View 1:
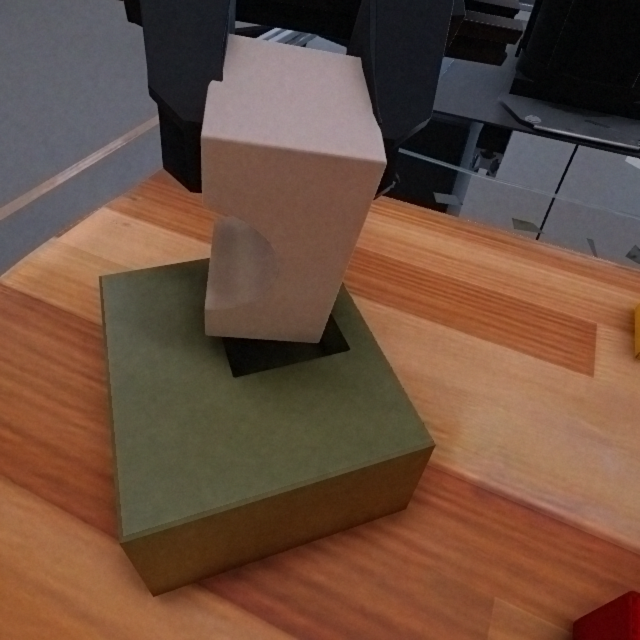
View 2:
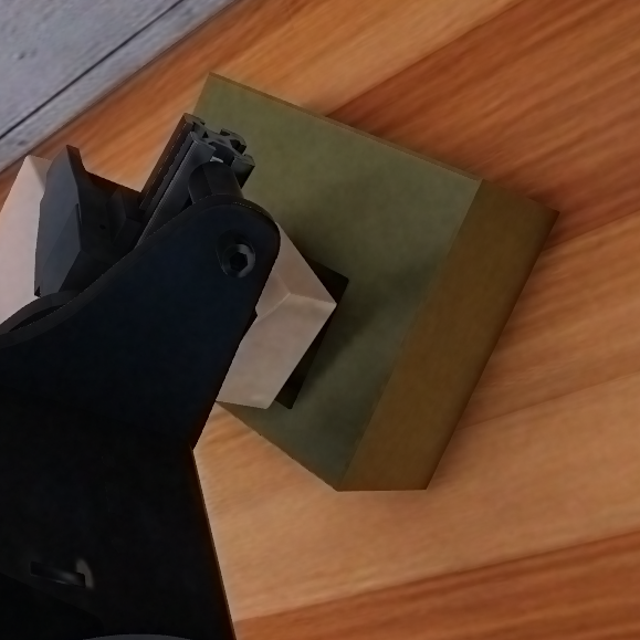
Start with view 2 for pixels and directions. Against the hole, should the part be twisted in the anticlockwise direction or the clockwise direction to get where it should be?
anticlockwise
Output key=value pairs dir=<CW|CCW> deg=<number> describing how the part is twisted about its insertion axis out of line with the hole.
dir=CW deg=16
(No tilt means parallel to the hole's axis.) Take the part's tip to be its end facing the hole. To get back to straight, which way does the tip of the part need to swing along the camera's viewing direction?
Away from the camera
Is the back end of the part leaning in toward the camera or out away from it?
away
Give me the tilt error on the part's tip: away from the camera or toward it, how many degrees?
Toward the camera, 14°
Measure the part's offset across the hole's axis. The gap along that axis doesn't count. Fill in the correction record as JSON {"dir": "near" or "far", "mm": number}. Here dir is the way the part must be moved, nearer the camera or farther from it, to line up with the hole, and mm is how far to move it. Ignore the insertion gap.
{"dir": "far", "mm": 6.0}
